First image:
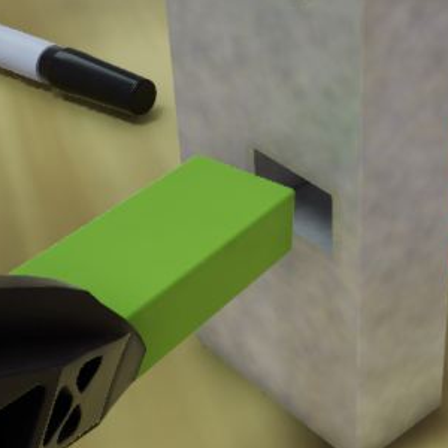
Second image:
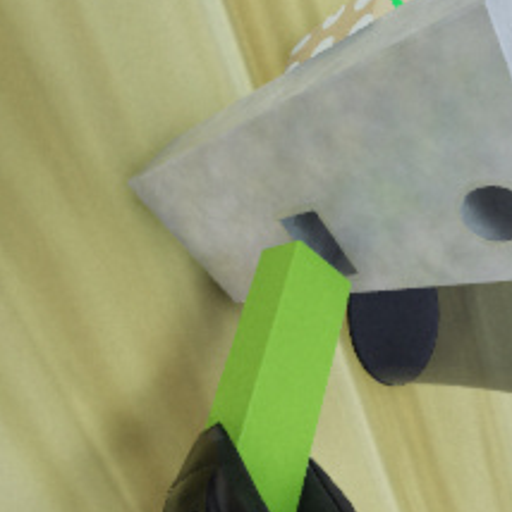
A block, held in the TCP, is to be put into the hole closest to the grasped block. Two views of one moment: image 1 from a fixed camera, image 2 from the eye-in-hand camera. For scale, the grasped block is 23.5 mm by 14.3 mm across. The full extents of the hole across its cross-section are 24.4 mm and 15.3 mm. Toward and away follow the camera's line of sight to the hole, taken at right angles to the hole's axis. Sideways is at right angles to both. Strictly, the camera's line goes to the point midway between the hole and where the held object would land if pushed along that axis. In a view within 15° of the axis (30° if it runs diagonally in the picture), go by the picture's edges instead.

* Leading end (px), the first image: (245, 201)
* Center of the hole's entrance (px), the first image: (292, 201)
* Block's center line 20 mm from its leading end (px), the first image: (182, 247)
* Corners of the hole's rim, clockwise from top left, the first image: (253, 147), (332, 195), (332, 256), (256, 206)
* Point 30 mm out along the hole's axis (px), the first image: (171, 263)
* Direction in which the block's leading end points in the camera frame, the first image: [0.42, -0.40, 0.81]
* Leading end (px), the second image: (308, 265)
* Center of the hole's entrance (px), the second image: (318, 246)
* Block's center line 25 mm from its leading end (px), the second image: (285, 347)
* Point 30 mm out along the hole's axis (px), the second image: (267, 322)
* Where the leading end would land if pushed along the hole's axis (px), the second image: (325, 240)
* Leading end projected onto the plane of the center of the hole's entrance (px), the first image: (286, 181)

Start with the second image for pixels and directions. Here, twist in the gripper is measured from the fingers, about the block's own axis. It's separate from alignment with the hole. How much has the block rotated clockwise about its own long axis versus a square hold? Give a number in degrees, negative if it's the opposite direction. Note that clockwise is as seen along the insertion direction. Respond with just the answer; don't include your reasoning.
1

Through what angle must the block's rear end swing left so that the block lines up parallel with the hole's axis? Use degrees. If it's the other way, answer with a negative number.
17

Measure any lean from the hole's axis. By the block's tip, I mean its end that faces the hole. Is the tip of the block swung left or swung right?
It's swung left.

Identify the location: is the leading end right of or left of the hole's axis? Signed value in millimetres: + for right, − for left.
1

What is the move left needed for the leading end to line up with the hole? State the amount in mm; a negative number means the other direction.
1

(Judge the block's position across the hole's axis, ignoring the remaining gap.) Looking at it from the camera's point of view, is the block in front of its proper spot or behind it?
front

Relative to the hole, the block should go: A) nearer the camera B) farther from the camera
B

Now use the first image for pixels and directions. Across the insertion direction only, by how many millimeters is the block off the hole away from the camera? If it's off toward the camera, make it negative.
-1 mm

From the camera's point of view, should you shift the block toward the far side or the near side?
The far side

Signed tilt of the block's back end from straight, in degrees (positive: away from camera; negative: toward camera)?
-15°

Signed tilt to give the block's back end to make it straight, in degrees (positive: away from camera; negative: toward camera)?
+15°

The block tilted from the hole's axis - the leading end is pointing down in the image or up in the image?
Up

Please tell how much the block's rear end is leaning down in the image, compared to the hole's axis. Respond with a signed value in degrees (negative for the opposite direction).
7
